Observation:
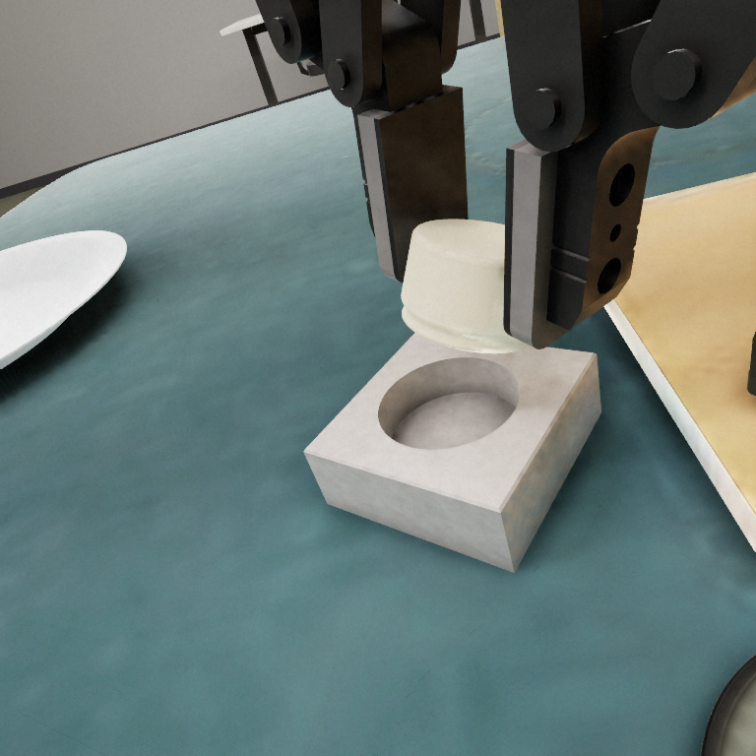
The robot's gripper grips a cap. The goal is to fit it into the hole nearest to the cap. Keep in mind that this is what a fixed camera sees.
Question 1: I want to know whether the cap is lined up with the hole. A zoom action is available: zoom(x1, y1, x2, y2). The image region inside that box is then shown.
zoom(290, 170, 670, 550)
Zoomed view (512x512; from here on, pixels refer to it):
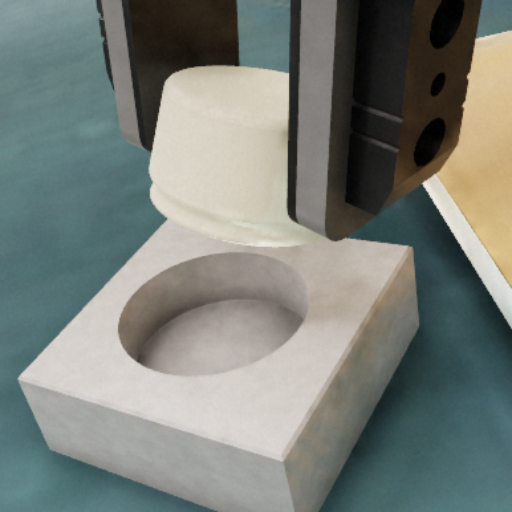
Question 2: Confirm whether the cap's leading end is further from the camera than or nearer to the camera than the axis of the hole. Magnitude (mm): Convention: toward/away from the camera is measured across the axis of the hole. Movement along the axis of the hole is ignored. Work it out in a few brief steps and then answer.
Bottom at (241, 205), hole at (211, 308)
Gap along the axis ≈ 17.5 mm
Pushed straight in, it lands at (260, 291)
Its miss has a component of 6.4 px further from the camera
Scale that way ≈ 3.49 px/mm
Offset = 6.4 / 3.49 = 1.8 mm
Answer: further, 1.8 mm
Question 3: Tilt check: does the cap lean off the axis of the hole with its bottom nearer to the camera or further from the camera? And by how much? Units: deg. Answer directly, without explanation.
nearer, 6°
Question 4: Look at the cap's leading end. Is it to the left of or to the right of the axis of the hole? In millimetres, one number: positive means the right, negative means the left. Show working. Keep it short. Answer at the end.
Bottom at (241, 205), hole at (211, 308)
Gap along the axis ≈ 17.5 mm
Pushed straight in, it lands at (260, 291)
Its miss has a component of 52.0 px to the right
Scale that way ≈ 5.84 px/mm
Offset = 52.0 / 5.84 = 8.9 mm
Answer: 8.9
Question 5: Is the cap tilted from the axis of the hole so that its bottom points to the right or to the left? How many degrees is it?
left, 21°
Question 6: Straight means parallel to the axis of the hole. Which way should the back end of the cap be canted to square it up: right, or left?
It should be canted left.
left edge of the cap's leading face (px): (149, 196)
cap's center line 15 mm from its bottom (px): (258, 115)
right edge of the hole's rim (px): (307, 286)
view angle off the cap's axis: 68°
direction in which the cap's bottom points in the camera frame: [-0.10, 0.87, 0.48]
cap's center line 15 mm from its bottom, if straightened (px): (223, 122)
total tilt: 22°
